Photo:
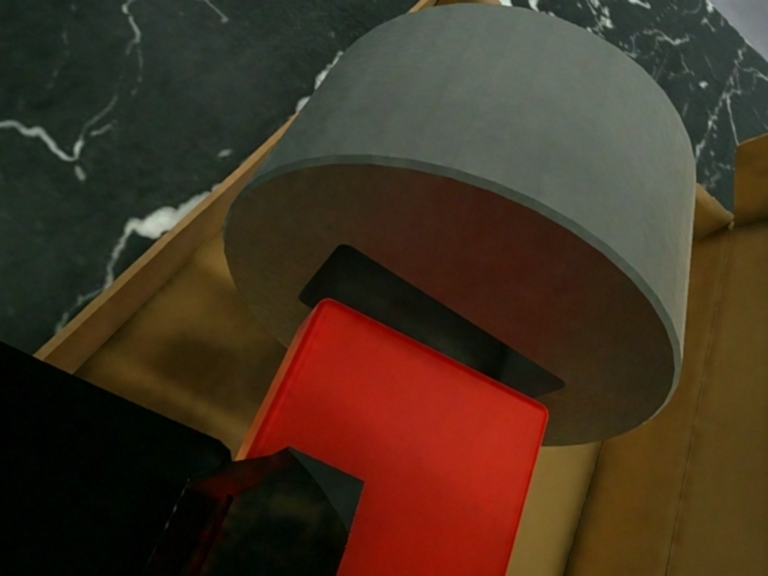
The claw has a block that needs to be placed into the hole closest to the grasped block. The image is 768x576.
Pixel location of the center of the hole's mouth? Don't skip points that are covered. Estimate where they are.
(424, 339)

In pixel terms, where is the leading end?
(420, 361)

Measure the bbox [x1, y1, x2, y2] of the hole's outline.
[295, 240, 571, 413]

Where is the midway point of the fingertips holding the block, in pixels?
(364, 518)

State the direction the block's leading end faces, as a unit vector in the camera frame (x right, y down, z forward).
[0.37, -0.85, 0.38]

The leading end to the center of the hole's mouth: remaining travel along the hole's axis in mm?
5 mm

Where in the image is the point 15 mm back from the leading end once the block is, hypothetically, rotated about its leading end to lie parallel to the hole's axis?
(375, 480)

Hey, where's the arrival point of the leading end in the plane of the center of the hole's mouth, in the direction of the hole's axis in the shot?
(432, 331)

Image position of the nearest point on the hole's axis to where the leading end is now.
(413, 369)

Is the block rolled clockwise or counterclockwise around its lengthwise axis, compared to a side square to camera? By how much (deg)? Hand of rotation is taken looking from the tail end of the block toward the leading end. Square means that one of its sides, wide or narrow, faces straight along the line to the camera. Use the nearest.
Clockwise, 17 deg

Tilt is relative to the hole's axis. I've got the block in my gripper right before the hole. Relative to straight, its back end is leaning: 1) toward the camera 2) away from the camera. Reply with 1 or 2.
2

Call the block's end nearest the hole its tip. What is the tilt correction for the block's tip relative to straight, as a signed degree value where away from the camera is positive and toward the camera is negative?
+10°

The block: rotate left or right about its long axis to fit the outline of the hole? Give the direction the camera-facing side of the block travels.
Right

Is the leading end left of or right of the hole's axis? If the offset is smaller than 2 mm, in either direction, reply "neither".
neither

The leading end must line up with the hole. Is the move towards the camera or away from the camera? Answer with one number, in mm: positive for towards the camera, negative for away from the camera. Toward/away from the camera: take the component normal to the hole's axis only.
-3

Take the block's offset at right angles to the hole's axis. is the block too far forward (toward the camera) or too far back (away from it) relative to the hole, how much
too far forward, 3 mm
